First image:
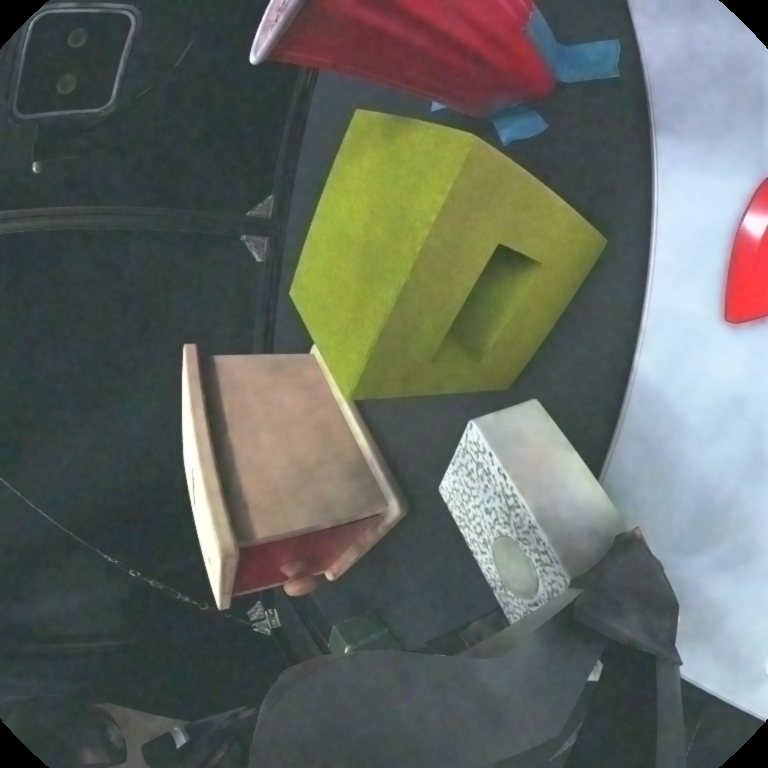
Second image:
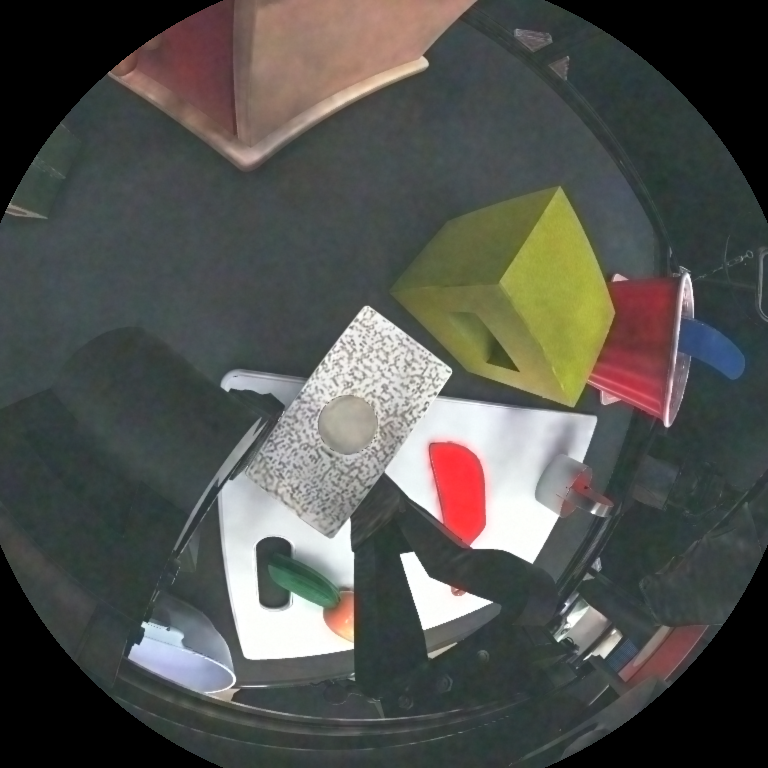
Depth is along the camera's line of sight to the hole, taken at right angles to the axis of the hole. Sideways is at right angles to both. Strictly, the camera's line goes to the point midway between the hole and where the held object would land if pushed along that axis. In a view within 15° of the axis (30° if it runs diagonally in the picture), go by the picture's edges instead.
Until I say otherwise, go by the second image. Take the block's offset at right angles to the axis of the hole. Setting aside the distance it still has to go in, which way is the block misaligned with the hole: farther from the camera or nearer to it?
Nearer
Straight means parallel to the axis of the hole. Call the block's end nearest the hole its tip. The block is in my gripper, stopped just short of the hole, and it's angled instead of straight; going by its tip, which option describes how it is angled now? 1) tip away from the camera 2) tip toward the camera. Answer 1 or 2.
1
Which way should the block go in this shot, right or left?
It should go right.
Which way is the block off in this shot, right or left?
It's off to the left.
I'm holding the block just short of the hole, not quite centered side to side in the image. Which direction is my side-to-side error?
Leftward.
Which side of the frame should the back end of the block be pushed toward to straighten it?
Left
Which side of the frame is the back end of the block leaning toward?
Right
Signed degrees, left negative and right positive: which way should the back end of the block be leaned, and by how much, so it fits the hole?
-2°
